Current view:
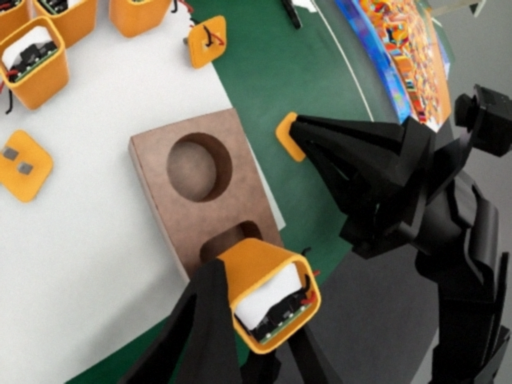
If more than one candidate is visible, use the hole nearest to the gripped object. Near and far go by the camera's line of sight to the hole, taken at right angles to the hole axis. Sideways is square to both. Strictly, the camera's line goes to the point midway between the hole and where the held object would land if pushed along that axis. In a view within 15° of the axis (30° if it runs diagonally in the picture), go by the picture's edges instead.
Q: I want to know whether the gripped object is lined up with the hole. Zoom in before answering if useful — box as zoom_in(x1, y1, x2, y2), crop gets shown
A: zoom_in(110, 144, 350, 384)
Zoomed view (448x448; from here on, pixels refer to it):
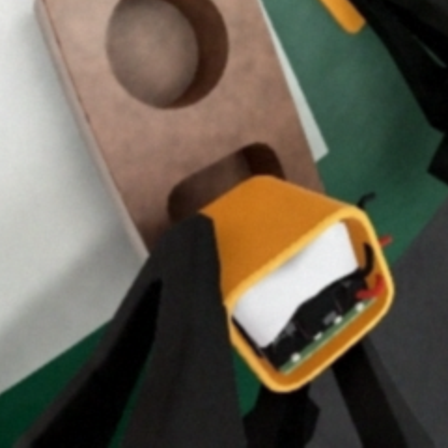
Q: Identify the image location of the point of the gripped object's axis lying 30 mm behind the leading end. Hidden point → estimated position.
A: [307, 298]
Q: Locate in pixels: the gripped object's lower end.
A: [239, 244]
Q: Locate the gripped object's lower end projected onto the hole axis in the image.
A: [271, 228]
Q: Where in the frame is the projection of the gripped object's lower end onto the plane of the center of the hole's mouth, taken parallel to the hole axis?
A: [209, 229]
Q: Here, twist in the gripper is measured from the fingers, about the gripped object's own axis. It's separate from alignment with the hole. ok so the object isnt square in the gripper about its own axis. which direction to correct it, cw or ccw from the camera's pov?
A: ccw
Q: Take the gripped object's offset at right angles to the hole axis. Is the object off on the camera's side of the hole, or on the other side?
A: the camera's side
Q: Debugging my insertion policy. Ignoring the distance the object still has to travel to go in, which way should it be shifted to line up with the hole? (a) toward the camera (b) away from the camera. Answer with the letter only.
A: b
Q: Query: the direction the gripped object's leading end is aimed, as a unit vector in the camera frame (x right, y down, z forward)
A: [-0.50, -0.07, 0.87]
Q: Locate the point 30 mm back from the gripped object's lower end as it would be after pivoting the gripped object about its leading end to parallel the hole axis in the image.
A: [316, 282]
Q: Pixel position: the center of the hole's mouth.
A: [238, 215]
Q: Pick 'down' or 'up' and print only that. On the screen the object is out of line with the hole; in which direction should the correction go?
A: up
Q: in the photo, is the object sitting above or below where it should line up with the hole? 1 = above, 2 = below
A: 2
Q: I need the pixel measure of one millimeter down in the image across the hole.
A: 3.4
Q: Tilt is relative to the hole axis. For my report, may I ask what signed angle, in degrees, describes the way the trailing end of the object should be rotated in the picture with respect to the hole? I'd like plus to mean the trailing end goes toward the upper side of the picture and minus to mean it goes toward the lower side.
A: +7°
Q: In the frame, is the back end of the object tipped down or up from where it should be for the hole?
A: down
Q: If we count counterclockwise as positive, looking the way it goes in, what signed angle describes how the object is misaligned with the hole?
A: 7°
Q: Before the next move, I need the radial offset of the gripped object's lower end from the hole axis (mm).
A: 9.7 mm
